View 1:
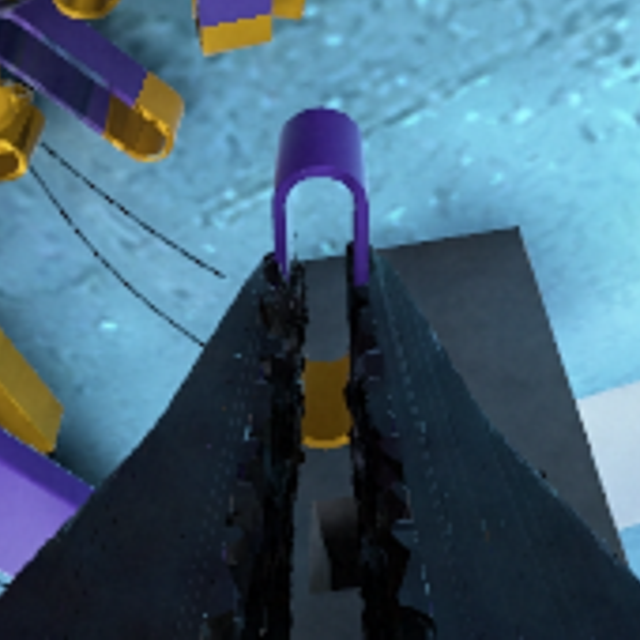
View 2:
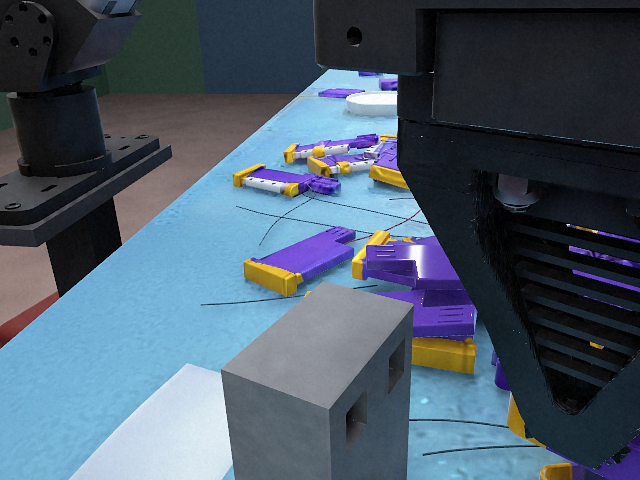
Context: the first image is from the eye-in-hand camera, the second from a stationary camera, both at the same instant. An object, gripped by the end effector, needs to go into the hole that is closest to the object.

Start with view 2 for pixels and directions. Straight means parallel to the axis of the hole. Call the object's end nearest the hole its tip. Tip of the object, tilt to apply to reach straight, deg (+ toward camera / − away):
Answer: 7.9°
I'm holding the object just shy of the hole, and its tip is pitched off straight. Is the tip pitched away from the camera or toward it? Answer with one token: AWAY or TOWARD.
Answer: AWAY
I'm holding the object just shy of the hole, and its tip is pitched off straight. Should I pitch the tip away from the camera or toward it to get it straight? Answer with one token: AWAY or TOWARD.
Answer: TOWARD
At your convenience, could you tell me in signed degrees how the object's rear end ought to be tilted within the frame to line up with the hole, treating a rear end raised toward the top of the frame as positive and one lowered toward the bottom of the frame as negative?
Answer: +7.1°
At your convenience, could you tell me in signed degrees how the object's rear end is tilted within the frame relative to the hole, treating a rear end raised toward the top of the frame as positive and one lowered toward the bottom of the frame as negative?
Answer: -7.1°
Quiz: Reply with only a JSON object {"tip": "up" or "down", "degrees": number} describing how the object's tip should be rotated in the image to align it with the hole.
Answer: {"tip": "down", "degrees": 7.1}
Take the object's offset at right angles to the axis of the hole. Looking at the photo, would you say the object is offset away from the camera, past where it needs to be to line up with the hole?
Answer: No
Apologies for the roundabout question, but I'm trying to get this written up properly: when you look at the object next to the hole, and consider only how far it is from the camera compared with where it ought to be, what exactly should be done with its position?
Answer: Move it farther from the camera
